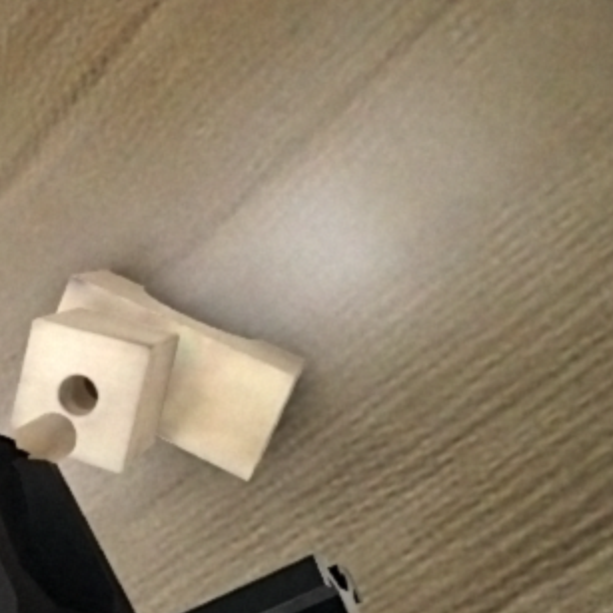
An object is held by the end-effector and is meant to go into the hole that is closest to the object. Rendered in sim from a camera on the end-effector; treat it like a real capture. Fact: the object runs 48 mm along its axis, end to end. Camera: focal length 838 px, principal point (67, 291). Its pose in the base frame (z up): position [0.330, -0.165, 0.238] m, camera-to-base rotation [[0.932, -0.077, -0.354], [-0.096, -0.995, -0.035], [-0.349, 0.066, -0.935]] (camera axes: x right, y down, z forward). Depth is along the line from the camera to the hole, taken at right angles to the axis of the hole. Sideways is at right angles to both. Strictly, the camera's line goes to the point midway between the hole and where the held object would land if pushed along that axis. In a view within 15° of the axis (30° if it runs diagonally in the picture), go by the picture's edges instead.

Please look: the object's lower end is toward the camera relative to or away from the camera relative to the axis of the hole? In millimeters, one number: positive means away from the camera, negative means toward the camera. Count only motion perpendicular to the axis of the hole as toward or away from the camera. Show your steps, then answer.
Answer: Leading end at (55, 435), hole at (77, 395)
Gap along the axis ≈ 28.3 mm
Pushed straight in, it lands at (100, 406)
Its miss has a component of 14.6 px toward the camera
Scale that way ≈ 4.08 px/mm
Offset = 14.6 / 4.08 = 3.6 mm
So: -3.6
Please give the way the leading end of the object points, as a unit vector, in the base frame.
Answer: [0.01, 0.00, -1.00]
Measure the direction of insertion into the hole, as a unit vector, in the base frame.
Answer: [0.00, 0.00, -1.00]
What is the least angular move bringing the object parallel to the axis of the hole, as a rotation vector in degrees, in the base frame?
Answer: [0, 0, 0]
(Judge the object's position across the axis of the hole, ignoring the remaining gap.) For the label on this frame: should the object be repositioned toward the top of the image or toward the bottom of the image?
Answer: Top
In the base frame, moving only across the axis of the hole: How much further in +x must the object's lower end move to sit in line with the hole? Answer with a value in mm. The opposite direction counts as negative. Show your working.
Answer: Move down in the image ≈ -4.8 mm, along [0.44, -0.90, 0.00]
Move away from the camera ≈ 3.6 mm, along [-0.90, -0.44, 0.00]
x: -4.8 × 0.44 + 3.6 × -0.9 = -5.4 mm
So: -5.4
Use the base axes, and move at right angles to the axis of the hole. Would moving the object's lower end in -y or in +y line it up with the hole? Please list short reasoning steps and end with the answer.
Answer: Move down in the image ≈ -4.8 mm, along [0.44, -0.90, 0.00]
Move away from the camera ≈ 3.6 mm, along [-0.90, -0.44, 0.00]
y: -4.8 × -0.9 + 3.6 × -0.44 = 2.7 mm
So: +y
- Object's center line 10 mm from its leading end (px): (35, 447)
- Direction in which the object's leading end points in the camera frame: [0.36, -0.07, 0.93]
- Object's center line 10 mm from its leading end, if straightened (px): (35, 447)
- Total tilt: 0°
